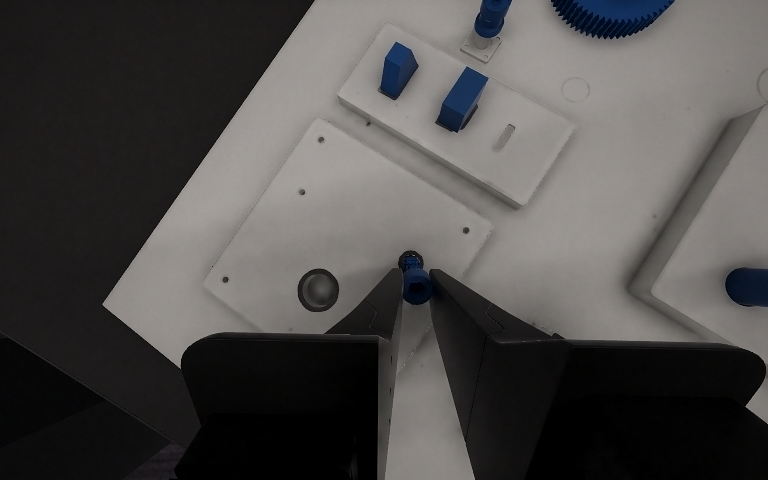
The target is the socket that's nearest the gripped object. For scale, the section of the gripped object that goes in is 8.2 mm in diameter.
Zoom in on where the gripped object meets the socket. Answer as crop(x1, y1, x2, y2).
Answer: crop(360, 210, 460, 310)
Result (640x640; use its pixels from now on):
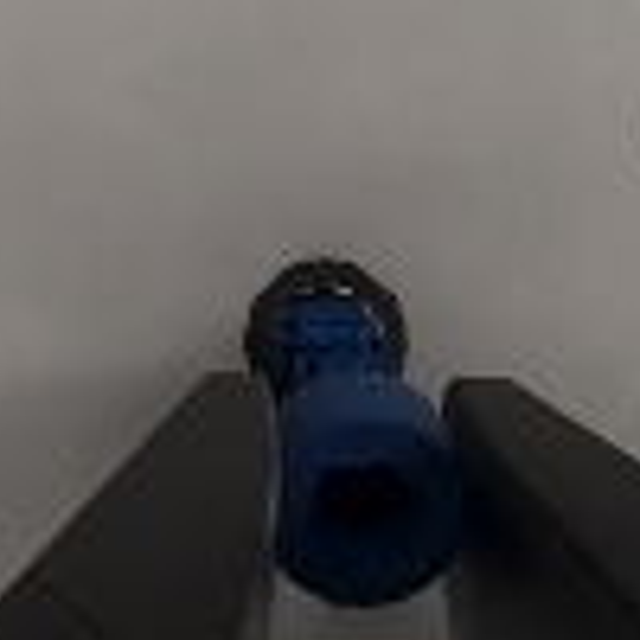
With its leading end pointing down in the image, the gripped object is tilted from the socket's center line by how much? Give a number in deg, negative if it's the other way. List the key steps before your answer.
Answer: Leading end at (327, 345)
20 mm back along its center line: (352, 455)
If it were straight, that would be at (334, 344)
The difference has a component of 111.4 px down in the image
At about 15.49 px/mm, that's 111.4 / 15.49 = 7.2 mm
Its rear end leans asin(7.2 / 20) = 21° that way, so its leading end points up in the image
So: -21
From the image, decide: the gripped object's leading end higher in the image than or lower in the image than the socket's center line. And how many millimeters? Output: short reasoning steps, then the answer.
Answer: Leading end at (327, 345), socket at (325, 341)
Gap along the axis ≈ 3.2 mm
Pushed straight in, it lands at (326, 345)
Its miss has a component of 4.5 px down in the image
Scale that way ≈ 12.8 px/mm
Offset = 4.5 / 12.8 = 0.4 mm
So: lower, 0.4 mm
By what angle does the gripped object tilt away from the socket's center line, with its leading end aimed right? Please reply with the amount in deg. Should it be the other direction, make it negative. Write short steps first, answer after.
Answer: Leading end at (327, 345)
20 mm back along its center line: (352, 455)
If it were straight, that would be at (334, 344)
The difference has a component of 17.2 px right
At about 15.47 px/mm, that's 17.2 / 15.47 = 1.1 mm
Its rear end leans asin(1.1 / 20) = 3° that way, so its leading end points left
So: -3
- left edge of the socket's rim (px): (269, 341)
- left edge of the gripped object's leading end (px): (273, 346)
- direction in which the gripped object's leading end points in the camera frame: [0.02, -0.27, 0.96]
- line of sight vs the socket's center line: 1°
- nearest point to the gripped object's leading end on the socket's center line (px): (326, 341)
